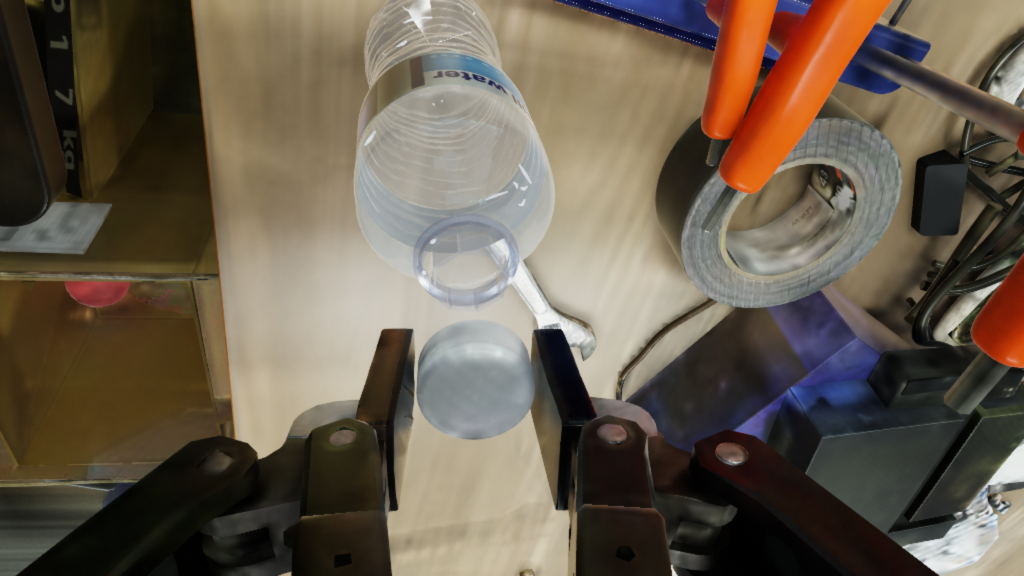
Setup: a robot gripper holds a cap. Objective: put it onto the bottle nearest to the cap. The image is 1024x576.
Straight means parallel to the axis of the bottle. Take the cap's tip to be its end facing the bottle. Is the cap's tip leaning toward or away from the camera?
It's leaning away from the camera.

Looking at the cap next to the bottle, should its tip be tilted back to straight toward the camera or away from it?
Its tip should be tilted back toward the camera.

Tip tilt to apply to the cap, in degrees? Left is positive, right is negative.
+3°

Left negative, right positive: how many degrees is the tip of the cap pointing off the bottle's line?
3°

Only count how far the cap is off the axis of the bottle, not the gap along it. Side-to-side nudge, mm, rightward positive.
1.4 mm

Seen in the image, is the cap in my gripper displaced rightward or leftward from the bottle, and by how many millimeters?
Leftward, 1.4 mm

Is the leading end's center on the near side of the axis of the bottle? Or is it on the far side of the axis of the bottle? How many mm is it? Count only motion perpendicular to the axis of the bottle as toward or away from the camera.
2.2 mm to the far side

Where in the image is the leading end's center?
[474, 367]

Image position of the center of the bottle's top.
[469, 282]

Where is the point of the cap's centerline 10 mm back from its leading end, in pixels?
[475, 395]

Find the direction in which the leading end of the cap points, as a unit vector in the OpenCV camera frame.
[-0.07, -0.50, 0.86]

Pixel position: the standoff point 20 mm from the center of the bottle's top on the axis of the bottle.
[476, 334]

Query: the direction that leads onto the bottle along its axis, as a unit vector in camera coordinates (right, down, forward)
[-0.13, -0.63, 0.77]

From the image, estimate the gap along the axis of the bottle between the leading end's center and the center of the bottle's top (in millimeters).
28.8

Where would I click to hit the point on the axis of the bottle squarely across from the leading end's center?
[479, 360]

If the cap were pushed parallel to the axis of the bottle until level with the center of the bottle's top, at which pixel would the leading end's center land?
[464, 289]

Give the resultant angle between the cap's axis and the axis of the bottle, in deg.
9
